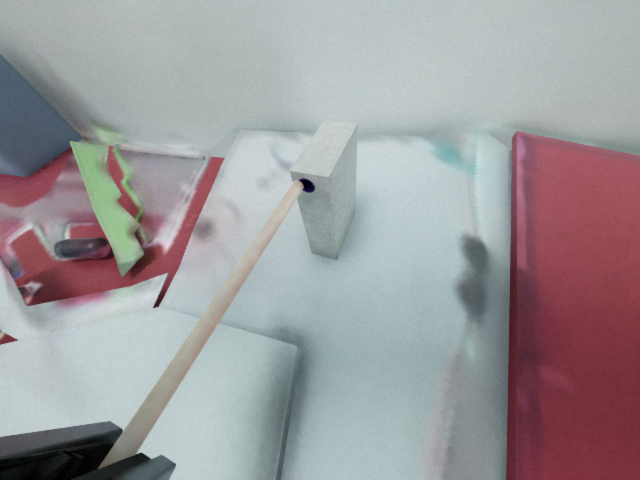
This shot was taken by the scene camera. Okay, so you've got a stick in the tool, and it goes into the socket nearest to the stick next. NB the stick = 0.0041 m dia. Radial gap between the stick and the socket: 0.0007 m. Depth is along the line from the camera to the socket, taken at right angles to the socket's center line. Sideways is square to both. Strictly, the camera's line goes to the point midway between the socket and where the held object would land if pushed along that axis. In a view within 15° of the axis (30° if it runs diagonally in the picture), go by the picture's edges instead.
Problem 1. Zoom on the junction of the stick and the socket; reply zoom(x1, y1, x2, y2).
zoom(240, 150, 340, 250)
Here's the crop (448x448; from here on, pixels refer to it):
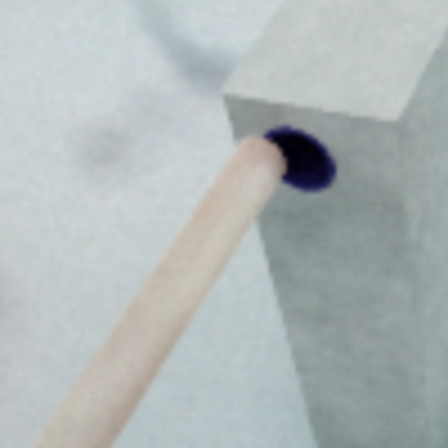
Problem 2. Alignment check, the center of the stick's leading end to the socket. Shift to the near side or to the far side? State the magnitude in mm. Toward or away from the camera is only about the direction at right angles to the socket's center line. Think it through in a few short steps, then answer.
Leading end at [264, 154], socket at [297, 160]
Gap along the axis ≈ 1.8 mm
Pushed straight in, it lands at [273, 139]
Its miss has a component of 3.9 px to the near side
Scale that way ≈ 8.29 px/mm
Offset = 3.9 / 8.29 = 0.5 mm
Final answer: far side, 0.5 mm
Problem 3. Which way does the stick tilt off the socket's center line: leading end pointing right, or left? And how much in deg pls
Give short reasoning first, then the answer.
Leading end at [264, 154]
20 mm back along its center line: [141, 341]
If it were straight, that would be at [144, 344]
The difference has a component of 4.0 px left
At about 14.84 px/mm, that's 4.0 / 14.84 = 0.3 mm
Its tail end leans asin(0.3 / 20) = 1° that way, so its leading end points right
Final answer: right, 1 deg
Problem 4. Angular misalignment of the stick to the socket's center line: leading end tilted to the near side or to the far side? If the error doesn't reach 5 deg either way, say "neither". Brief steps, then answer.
Leading end at [264, 154]
20 mm back along its center line: [141, 341]
If it were straight, that would be at [144, 344]
The difference has a component of 0.6 px to the near side
At about 6.77 px/mm, that's 0.6 / 6.77 = 0.1 mm
Its tail end leans asin(0.1 / 20) = 0° that way
Final answer: neither
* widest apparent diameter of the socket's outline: 69 px
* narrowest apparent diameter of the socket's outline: 45 px
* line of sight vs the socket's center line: 49 deg
